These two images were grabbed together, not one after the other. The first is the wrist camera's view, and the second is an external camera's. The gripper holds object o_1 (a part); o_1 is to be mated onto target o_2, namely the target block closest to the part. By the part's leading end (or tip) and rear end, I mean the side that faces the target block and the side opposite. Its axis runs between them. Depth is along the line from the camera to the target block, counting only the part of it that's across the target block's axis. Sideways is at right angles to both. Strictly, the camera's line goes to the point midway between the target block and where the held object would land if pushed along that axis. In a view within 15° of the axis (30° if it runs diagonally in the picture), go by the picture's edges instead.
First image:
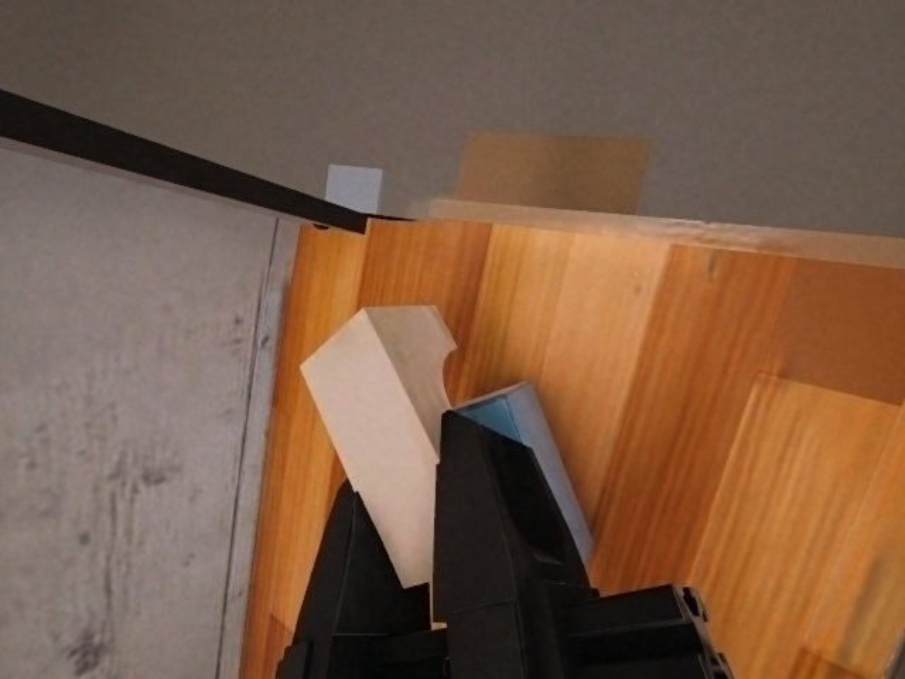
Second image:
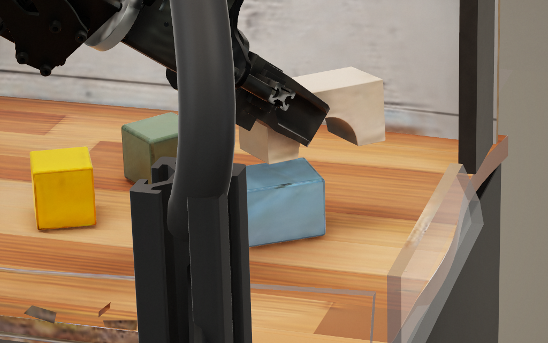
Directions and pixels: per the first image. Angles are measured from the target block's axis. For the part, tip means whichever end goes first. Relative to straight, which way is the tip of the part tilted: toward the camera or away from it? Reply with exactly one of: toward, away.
toward
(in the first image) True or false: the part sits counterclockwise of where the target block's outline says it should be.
True.
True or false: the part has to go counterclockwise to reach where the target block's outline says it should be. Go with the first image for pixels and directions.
False.
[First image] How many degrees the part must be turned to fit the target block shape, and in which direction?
10° clockwise
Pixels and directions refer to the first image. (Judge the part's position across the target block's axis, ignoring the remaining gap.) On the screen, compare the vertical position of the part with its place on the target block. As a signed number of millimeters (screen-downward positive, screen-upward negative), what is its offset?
-27.8 mm
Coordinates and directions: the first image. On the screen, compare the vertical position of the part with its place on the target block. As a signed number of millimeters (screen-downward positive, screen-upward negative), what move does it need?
+27.8 mm
